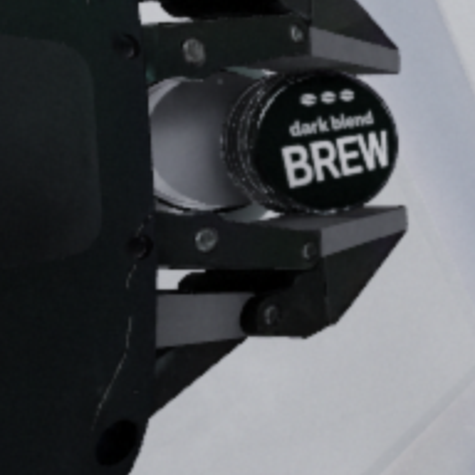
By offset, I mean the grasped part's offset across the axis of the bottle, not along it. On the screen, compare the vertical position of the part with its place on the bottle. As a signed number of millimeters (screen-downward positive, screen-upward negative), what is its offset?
+2 mm

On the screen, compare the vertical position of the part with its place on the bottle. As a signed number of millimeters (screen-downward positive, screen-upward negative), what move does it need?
-2 mm

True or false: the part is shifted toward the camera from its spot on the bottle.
False

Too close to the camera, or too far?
Too far.
